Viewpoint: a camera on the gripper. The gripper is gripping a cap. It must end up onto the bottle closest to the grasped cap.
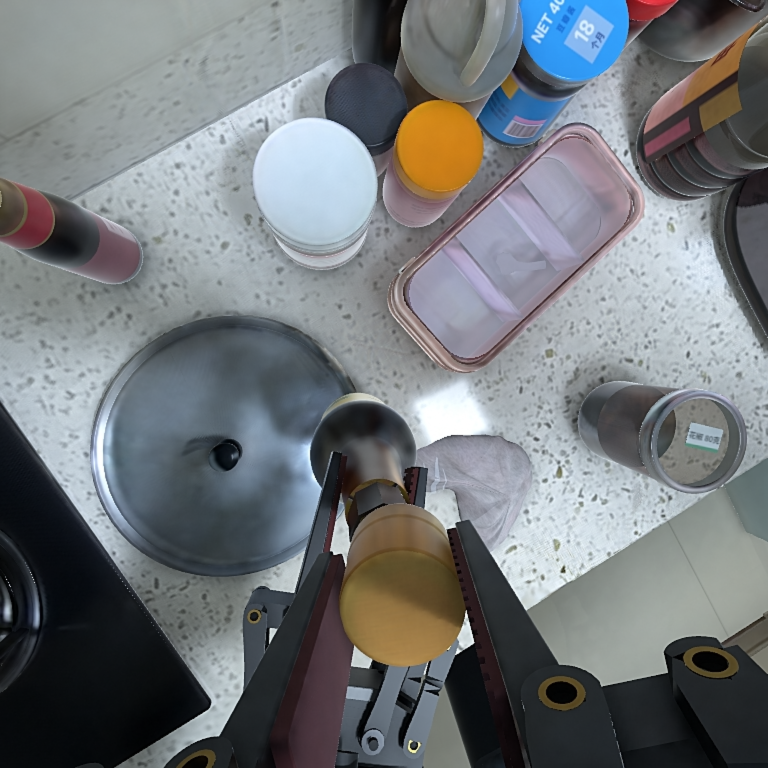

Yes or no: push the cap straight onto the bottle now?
No. Tilt the cap's rear end 7.7 degrees right, pivoting on its leading end. Move the cap 4.0 mm left and 8.4 mm away from the camera. Then slide it straight on.
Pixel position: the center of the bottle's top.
(385, 537)
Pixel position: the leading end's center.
(400, 550)
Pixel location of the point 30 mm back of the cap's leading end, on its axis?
(402, 605)
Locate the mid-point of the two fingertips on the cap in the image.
(402, 576)
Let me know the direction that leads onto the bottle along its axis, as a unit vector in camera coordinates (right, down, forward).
[-0.10, -0.08, 0.99]
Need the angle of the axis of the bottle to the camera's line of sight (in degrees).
23.4 degrees
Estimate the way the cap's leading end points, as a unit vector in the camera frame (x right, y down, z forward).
[0.02, -0.14, 0.99]
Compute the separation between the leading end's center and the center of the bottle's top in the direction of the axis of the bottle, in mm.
33.1 mm
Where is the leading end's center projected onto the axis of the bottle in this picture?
(395, 577)
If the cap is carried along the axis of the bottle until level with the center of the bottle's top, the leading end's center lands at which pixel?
(389, 514)
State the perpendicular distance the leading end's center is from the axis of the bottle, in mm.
9.3 mm
